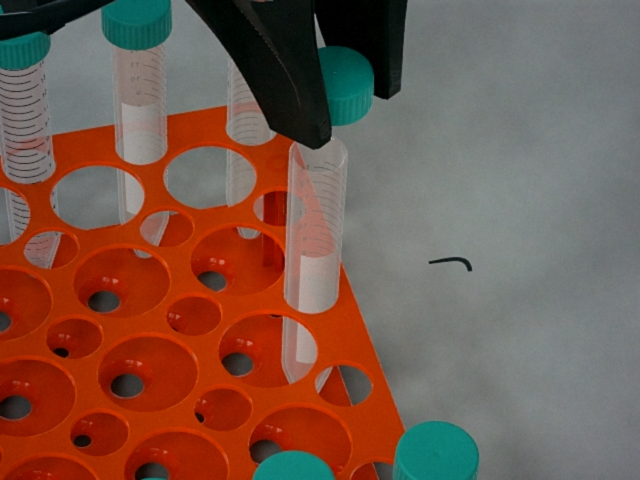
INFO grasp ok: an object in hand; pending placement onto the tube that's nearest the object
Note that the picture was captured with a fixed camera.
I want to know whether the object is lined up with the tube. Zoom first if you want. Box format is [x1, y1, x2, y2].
[230, 50, 410, 230]
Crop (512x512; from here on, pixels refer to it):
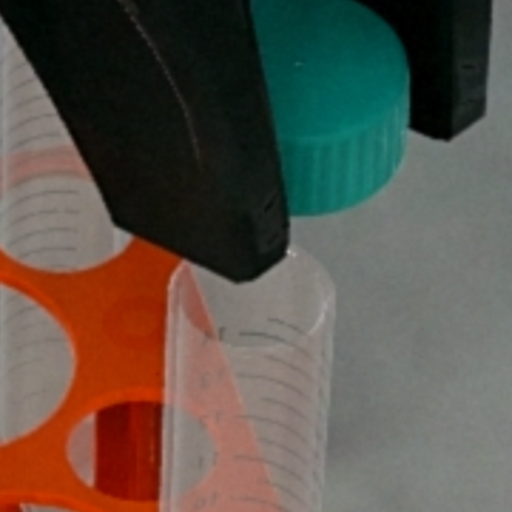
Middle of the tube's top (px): [251, 295]
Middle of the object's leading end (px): [296, 139]
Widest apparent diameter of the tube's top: 168 px
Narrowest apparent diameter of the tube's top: 120 px
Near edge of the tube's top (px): [248, 356]
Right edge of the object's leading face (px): [407, 144]
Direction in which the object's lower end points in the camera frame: [-0.03, 0.66, 0.76]
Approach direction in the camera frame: [-0.03, 0.67, 0.74]
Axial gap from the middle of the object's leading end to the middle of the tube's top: 21.0 mm
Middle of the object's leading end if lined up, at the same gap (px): [259, 143]

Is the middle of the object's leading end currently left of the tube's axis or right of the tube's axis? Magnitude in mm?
Right, 3.5 mm

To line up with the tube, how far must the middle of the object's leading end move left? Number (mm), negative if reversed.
3.5

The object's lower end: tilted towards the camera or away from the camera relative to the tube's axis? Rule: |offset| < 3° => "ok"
ok

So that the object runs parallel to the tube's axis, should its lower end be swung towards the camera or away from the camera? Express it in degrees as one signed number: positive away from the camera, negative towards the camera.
-1.1

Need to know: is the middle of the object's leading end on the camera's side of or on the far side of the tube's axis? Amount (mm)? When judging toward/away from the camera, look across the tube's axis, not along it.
Far side, 0.9 mm
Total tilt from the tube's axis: 1.2°
